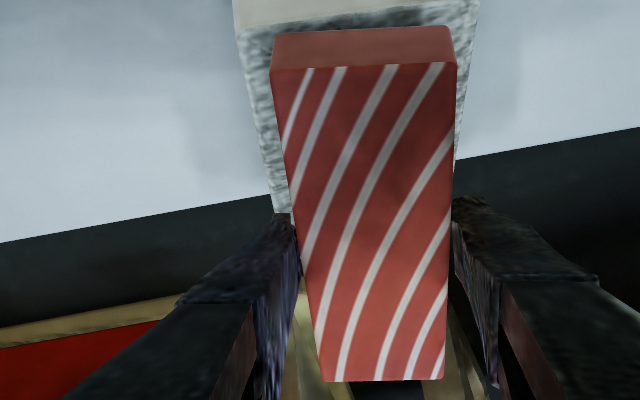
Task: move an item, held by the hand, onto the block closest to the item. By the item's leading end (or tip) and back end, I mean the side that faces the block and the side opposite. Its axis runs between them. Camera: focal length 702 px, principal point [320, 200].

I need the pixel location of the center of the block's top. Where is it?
[361, 158]
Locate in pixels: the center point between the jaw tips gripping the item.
[373, 222]
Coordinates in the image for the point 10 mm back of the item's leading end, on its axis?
[373, 254]
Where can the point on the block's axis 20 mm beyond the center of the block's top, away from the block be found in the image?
[380, 249]
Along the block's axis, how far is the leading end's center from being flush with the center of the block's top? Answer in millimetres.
12.5 mm
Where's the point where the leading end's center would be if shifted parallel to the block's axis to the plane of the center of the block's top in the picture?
[361, 158]
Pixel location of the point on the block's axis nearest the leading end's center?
[372, 213]
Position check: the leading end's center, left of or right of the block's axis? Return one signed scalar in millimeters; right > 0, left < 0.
-0.1
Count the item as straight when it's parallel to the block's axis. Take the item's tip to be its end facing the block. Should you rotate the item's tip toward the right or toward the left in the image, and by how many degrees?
Toward the left, 7°
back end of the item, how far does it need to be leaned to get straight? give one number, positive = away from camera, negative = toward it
+15°
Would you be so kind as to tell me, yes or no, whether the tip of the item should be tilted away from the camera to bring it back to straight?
No
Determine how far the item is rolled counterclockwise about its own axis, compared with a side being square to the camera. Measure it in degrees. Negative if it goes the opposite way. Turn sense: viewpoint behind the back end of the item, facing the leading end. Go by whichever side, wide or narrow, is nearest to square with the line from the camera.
1
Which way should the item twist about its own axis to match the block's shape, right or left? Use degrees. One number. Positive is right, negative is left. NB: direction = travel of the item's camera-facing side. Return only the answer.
0
